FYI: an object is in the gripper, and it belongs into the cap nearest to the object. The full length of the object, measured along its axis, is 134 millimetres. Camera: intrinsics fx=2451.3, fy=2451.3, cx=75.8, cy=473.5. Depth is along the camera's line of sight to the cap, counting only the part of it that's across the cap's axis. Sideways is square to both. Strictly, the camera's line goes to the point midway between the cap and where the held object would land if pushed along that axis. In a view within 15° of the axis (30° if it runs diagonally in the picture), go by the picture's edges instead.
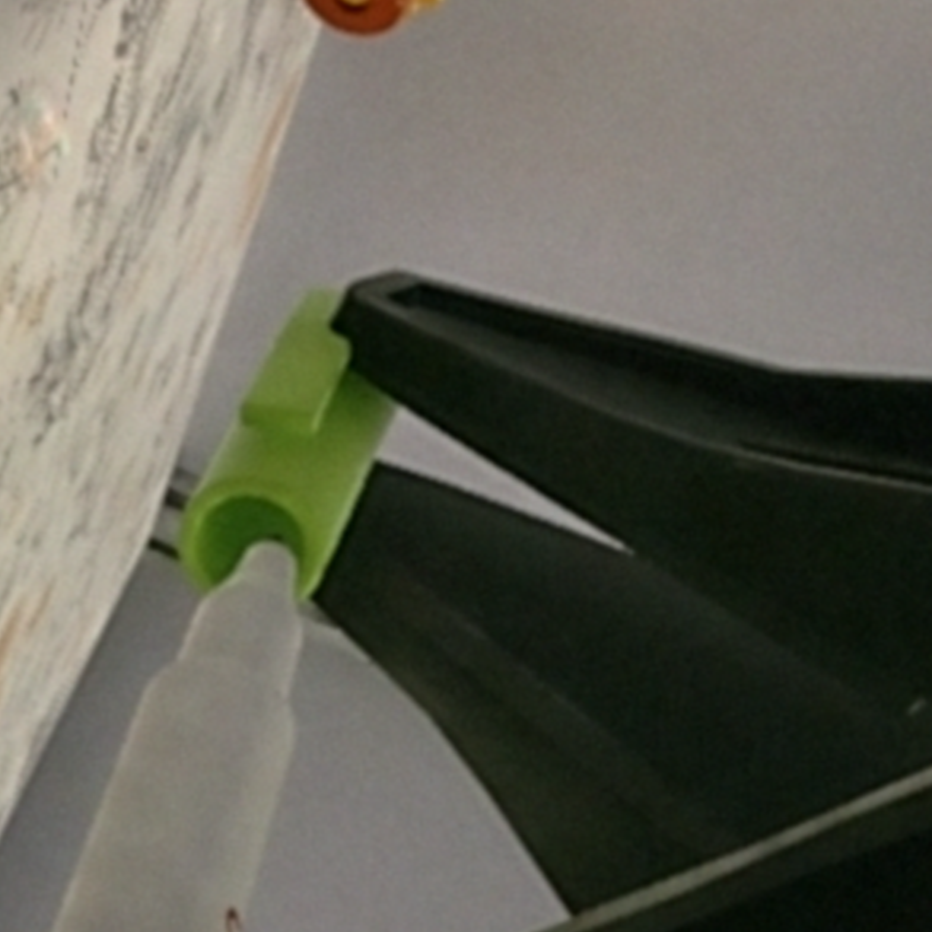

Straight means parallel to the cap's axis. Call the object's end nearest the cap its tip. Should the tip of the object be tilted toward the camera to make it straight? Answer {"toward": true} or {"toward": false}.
{"toward": false}

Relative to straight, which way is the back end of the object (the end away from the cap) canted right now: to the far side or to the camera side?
Far side

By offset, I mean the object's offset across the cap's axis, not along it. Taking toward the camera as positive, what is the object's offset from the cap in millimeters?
3.1 mm

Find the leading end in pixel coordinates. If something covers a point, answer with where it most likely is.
[278, 537]

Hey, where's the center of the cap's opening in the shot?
[250, 547]

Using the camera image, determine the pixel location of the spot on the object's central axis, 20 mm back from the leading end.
[228, 691]

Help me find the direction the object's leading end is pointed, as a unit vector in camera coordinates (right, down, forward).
[0.24, -0.48, 0.84]

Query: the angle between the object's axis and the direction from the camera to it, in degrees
32°

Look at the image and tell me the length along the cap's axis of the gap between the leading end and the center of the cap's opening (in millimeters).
2.8 mm

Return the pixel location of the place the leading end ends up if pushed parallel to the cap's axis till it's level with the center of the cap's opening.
[286, 522]

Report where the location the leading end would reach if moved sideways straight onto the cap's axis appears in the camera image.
[242, 562]
